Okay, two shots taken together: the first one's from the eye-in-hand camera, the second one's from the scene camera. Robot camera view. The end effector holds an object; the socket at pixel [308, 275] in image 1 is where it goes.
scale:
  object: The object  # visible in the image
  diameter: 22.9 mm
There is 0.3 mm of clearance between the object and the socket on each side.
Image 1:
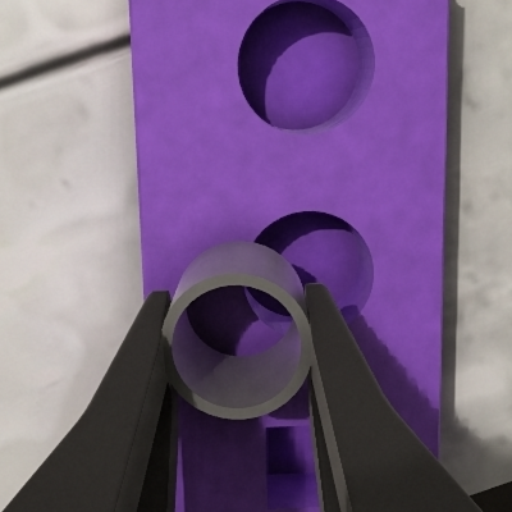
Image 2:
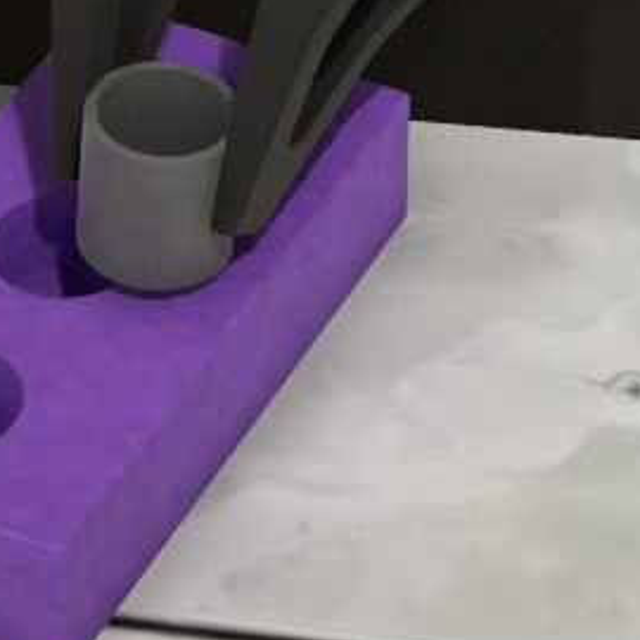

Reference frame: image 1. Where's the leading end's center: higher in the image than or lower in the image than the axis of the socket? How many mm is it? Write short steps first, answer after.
Leading end at [240, 304], socket at [308, 275]
Gap along the axis ≈ 3.2 mm
Pushed straight in, it lands at [239, 299]
Its miss has a component of 23.7 px toward the bottom of the picture
Scale that way ≈ 5.37 px/mm
Offset = 23.7 / 5.37 = 4.4 mm
Final answer: lower, 4.4 mm

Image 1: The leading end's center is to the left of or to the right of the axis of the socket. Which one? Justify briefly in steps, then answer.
Leading end at [240, 304], socket at [308, 275]
Gap along the axis ≈ 3.2 mm
Pushed straight in, it lands at [239, 299]
Its miss has a component of 69.0 px to the left
Scale that way ≈ 5.52 px/mm
Offset = 69.0 / 5.52 = 12.5 mm
Final answer: left

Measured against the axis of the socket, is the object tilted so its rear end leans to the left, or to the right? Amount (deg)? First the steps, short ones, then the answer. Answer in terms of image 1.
Leading end at [240, 304]
20 mm back along its center line: [236, 339]
If it were straight, that would be at [247, 338]
The difference has a component of 10.2 px to the left
At about 6.46 px/mm, that's 10.2 / 6.46 = 1.6 mm
Its rear end leans asin(1.6 / 20) = 5° that way, so its leading end points to the right
Final answer: left, 5 degrees
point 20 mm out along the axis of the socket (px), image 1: [325, 304]
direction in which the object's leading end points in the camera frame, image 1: [0.06, -0.21, 0.98]
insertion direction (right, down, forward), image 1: [-0.02, -0.20, 0.98]
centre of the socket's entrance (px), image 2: [66, 245]
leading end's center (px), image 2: [154, 237]
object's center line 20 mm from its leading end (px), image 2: [162, 133]
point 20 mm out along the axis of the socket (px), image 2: [61, 139]
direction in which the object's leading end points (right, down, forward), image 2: [-0.12, 0.76, 0.64]
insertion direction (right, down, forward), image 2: [-0.04, 0.78, 0.63]
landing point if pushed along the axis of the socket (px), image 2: [155, 254]

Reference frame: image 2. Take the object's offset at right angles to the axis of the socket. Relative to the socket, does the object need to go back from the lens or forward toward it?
Back from the lens, 2.7 mm.

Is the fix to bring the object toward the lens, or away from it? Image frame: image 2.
Away from the lens, 2.7 mm.

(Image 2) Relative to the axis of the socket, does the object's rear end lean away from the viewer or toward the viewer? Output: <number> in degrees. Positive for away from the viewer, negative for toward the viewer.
-2

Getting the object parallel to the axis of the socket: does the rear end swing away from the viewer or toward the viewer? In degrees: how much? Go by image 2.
away, 2 degrees
